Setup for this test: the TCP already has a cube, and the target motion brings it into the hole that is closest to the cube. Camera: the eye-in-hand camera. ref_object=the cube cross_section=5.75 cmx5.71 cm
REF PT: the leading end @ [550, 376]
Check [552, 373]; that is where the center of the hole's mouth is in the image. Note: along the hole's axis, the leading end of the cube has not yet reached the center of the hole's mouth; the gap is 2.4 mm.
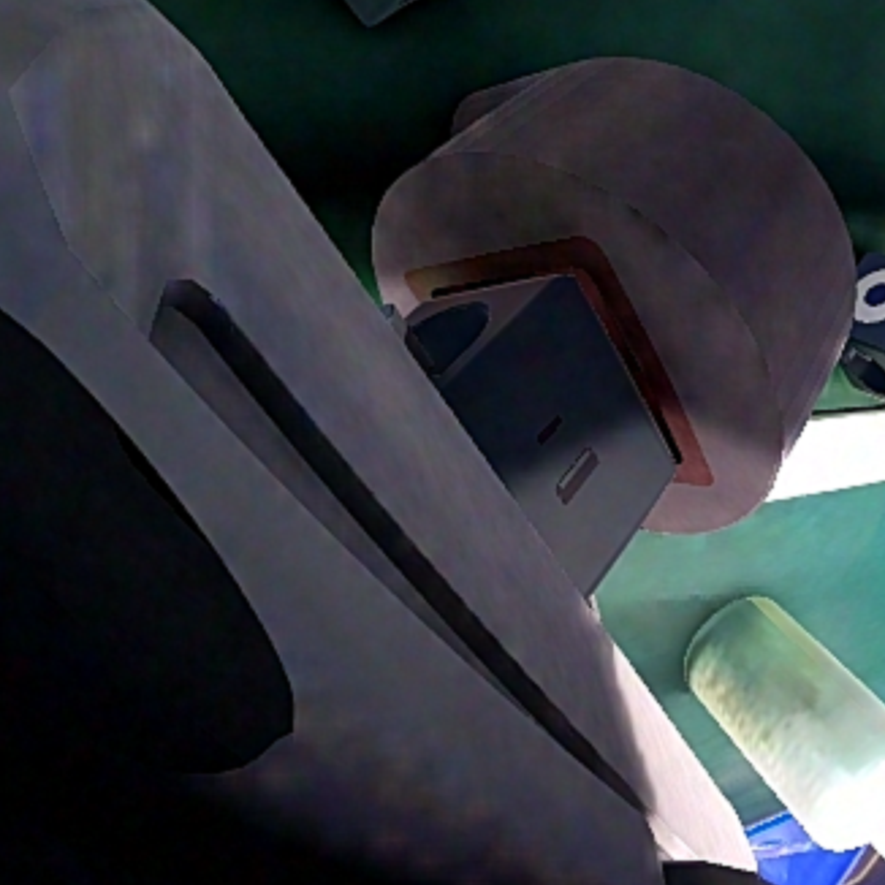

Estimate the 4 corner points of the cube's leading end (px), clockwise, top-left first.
[430, 298], [578, 268], [681, 464], [531, 450]
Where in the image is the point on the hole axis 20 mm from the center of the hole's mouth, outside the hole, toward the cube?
[505, 427]
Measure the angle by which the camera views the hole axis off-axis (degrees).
58
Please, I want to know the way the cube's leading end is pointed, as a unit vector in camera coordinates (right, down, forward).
[0.61, -0.67, 0.41]
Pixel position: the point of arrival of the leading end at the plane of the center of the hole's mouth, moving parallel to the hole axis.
[556, 369]
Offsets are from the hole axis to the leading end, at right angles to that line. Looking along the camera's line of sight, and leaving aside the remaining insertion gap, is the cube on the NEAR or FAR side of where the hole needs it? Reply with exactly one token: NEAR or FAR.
NEAR
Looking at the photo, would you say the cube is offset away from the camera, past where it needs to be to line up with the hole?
No
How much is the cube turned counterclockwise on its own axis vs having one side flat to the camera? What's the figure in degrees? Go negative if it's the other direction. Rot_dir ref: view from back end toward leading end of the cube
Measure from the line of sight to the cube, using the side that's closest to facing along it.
-30
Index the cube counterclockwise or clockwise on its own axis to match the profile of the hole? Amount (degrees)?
2° clockwise
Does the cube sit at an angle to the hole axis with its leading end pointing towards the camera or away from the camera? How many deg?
1° away
